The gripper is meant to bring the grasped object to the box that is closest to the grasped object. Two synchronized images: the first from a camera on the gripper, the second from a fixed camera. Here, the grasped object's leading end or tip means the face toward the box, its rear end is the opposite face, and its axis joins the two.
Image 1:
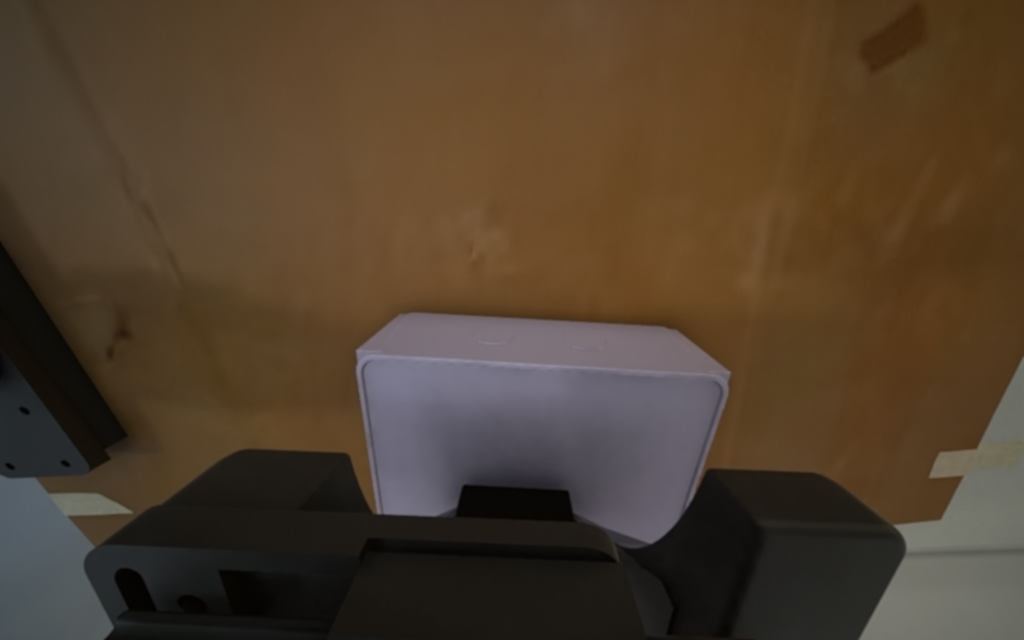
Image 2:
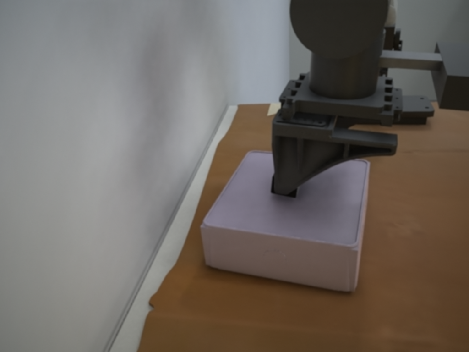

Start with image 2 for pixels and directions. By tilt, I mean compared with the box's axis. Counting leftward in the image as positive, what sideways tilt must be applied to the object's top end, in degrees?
7°
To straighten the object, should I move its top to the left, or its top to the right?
Top to the left
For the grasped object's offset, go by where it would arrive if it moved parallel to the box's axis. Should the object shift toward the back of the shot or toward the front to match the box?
Toward the front
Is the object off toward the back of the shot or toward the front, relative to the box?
Toward the back
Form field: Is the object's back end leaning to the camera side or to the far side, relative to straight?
The back end leans 2° to the camera side.
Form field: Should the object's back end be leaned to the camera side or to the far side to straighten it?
The back end should be leaned 2° to the far side.
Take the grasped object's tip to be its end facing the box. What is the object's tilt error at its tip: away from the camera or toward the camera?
The tip is off by 2° away from the camera.
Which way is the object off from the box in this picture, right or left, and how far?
Left, 4.7 mm
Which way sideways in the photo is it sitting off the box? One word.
left
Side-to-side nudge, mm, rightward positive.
4.7 mm
